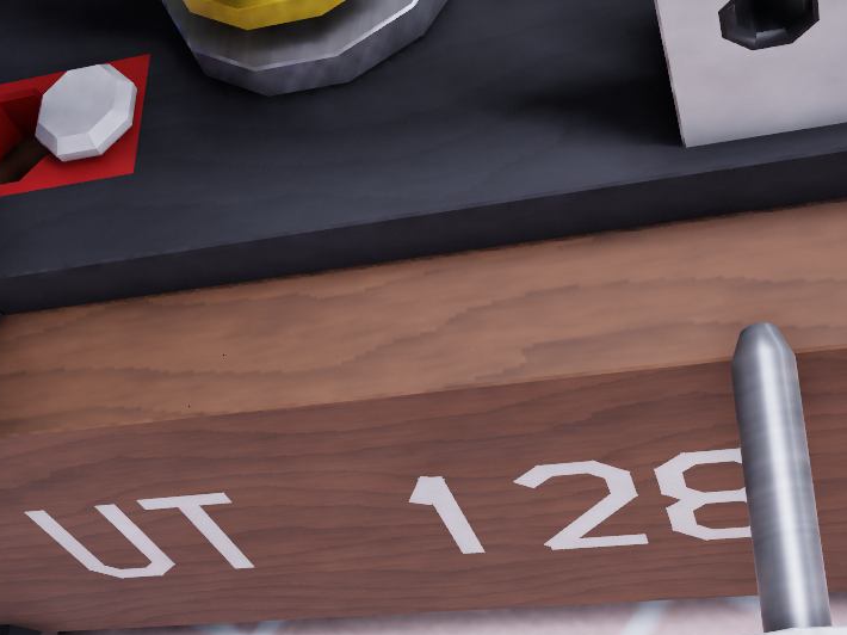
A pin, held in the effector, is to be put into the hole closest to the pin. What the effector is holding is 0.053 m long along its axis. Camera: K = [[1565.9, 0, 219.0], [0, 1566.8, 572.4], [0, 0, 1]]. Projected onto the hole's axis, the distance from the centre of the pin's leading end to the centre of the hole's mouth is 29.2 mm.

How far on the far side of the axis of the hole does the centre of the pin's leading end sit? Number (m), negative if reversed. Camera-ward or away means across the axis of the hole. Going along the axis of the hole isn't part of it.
+0.003

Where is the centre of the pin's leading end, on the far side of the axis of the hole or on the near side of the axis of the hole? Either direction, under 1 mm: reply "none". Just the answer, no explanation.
Far side

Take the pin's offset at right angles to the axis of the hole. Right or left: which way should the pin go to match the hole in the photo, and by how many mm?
Right, 2 mm

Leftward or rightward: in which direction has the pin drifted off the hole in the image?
Leftward

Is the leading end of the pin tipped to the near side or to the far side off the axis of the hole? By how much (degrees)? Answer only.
10° to the near side

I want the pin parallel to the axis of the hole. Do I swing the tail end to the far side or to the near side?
Near side

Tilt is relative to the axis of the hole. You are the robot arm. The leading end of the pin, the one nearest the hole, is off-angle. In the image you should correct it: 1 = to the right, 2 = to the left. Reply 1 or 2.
1
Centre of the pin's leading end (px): (757, 327)
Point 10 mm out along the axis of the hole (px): (772, 109)
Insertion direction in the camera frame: [0.10, -0.92, 0.38]
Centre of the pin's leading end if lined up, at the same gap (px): (781, 306)
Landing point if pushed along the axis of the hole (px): (747, 40)
